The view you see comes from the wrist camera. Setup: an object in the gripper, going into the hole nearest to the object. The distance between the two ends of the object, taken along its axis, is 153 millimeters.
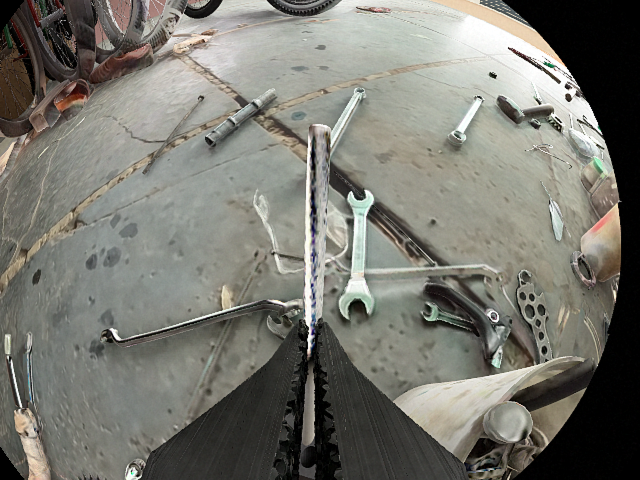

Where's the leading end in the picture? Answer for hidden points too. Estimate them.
(308, 437)
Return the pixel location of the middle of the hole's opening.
(309, 456)
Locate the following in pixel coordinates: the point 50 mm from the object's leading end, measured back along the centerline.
(310, 383)
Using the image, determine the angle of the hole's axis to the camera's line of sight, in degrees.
26°
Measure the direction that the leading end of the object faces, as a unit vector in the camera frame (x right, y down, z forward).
[-0.04, 0.96, 0.29]
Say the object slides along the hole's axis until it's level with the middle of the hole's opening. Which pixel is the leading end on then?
(308, 452)
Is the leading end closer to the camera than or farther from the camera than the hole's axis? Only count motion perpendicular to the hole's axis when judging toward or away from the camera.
farther
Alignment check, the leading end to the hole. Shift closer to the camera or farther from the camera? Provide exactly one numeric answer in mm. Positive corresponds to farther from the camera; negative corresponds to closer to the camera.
-3
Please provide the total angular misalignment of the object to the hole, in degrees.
1°
